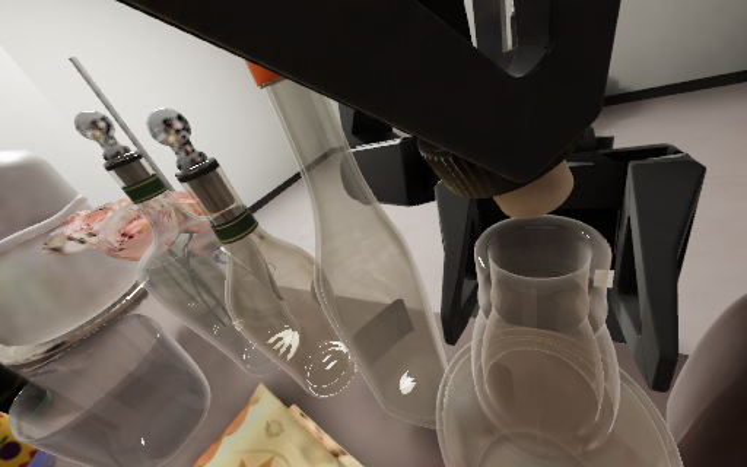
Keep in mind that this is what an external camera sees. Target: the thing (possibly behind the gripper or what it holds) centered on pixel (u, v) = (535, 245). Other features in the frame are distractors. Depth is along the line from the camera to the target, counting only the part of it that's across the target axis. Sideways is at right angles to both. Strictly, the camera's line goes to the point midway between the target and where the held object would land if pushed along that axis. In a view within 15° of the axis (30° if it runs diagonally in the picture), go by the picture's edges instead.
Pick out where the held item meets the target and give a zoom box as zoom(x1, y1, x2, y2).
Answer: zoom(430, 120, 630, 320)
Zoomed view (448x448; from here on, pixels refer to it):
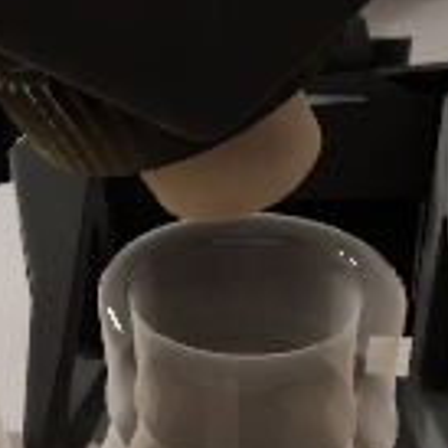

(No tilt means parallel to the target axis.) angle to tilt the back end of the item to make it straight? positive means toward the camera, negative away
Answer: -16°

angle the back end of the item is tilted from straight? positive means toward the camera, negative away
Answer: +16°

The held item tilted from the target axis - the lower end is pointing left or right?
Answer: Right

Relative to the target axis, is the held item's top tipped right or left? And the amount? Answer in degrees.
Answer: 19° left
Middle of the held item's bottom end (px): (235, 167)
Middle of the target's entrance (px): (235, 282)
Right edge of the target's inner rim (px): (362, 284)
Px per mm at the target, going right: 10.1
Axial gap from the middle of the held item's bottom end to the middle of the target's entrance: 15 mm
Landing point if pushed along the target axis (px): (236, 282)
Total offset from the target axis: 0 mm
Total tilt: 24°
